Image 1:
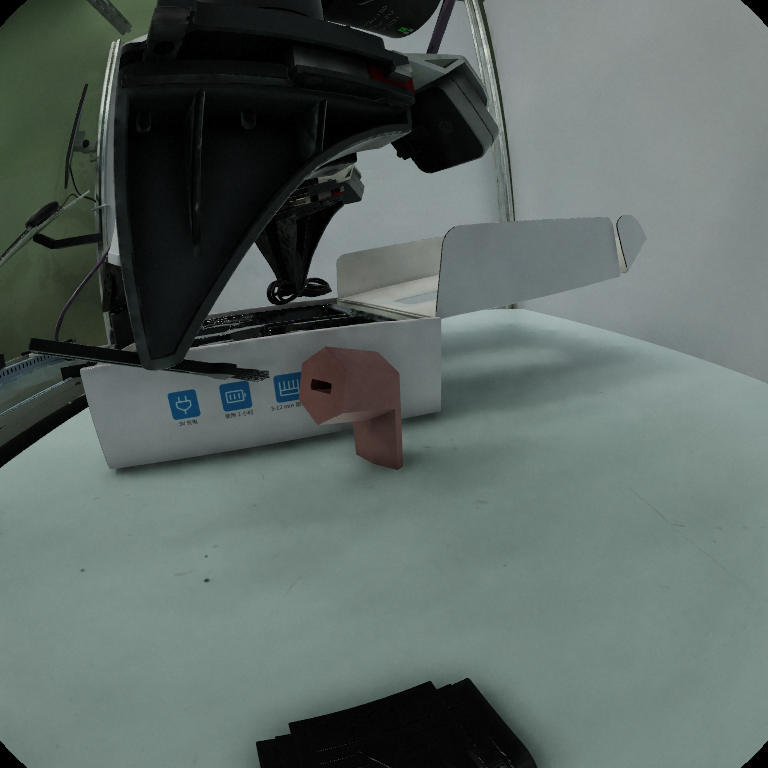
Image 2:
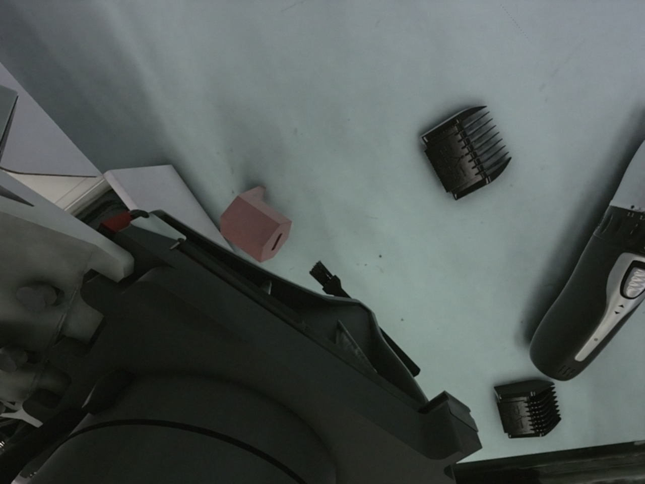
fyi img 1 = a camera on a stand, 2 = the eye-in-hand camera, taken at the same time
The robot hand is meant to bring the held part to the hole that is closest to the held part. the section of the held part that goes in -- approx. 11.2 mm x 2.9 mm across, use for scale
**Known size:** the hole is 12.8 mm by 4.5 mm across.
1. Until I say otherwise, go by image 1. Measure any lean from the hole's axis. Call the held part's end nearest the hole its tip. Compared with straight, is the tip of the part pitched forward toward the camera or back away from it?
The tip is pitched forward toward the camera.
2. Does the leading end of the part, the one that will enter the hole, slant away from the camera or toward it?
toward
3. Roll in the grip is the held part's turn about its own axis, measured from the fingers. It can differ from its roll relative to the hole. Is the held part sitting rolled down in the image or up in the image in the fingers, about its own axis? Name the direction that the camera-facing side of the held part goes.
Up
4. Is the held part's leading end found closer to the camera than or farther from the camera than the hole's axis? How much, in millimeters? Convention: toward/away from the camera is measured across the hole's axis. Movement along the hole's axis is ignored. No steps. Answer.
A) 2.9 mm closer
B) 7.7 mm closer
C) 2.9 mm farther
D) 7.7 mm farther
A
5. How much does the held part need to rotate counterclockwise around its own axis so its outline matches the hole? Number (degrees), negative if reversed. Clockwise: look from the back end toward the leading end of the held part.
-15
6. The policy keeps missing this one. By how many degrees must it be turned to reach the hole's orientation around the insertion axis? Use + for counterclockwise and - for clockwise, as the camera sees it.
-15°
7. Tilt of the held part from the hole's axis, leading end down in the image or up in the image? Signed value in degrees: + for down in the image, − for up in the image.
6
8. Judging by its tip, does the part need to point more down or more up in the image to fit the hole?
up
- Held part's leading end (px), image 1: (265, 376)
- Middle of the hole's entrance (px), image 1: (320, 386)
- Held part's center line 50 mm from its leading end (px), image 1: (119, 357)
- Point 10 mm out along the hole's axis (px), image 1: (300, 386)
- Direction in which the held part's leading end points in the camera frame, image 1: [0.75, 0.11, 0.65]
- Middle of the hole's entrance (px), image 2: (276, 242)
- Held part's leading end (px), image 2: (313, 266)
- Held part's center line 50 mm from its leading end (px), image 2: (375, 331)
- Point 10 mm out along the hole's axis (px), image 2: (289, 251)
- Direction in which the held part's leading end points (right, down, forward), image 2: [-0.69, -0.70, 0.21]
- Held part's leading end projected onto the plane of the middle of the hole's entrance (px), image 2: (275, 239)
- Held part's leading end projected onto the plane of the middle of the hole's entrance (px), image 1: (325, 377)
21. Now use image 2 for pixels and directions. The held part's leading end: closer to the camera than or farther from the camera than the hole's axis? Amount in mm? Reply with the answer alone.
Closer, 4.4 mm
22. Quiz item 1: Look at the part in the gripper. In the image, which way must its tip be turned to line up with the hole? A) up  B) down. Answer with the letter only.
B
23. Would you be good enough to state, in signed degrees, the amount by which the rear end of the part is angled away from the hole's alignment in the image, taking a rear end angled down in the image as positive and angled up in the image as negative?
+11°
